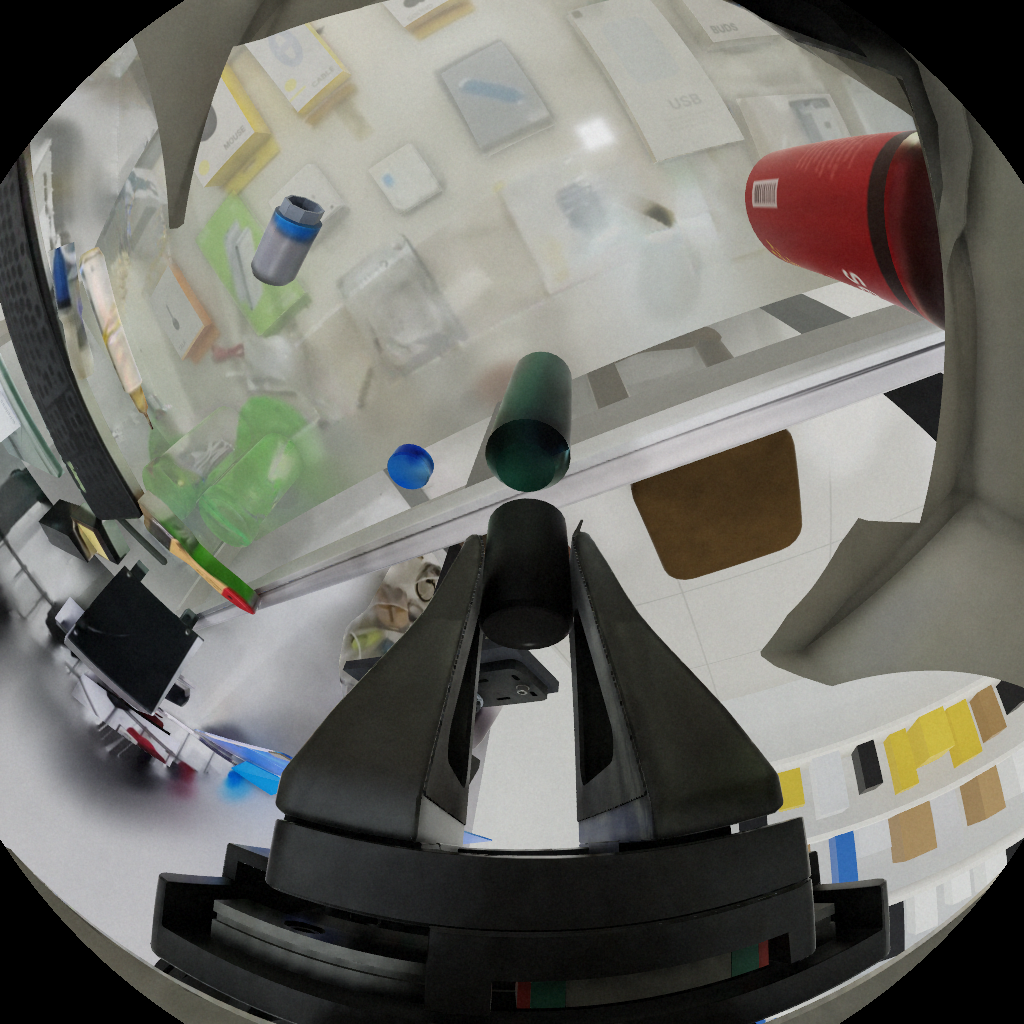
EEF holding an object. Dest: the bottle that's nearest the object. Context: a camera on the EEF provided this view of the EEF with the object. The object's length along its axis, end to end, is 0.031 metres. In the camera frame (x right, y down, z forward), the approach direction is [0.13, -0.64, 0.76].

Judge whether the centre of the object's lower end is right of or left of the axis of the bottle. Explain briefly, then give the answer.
Leading end at [527, 527], bottle at [525, 468]
Gap along the axis ≈ 27.6 mm
Pushed straight on, it lands at [536, 470]
Its miss has a component of 10.8 px right
Scale that way ≈ 3.14 px/mm
Offset = 10.8 / 3.14 = 3.4 mm
Answer: right
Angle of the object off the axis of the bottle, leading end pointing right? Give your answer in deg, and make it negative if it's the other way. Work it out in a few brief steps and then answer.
Leading end at [527, 527]
30 mm back along its center line: [526, 624]
If it were straight, that would be at [512, 619]
The difference has a component of 14.1 px right
At about 4.57 px/mm, that's 14.1 / 4.57 = 3.1 mm
Its tail end leans asin(3.1 / 30) = 6° that way, so its leading end points left
Answer: -6
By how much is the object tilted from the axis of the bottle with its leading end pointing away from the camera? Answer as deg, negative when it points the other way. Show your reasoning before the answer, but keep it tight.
If it were straight, the object would be seen about 42° from end-on
It's seen about 45° from end-on
Its tail end leans 45 - 42 = 3° away from the camera, so its leading end points toward the camera
Answer: -3
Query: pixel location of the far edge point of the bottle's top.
[521, 493]
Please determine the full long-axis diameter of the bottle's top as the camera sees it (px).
64 px
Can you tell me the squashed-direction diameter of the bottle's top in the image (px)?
52 px
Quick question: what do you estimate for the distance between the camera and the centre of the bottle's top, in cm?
13.4 cm
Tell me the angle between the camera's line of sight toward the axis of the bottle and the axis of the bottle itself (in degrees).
34°
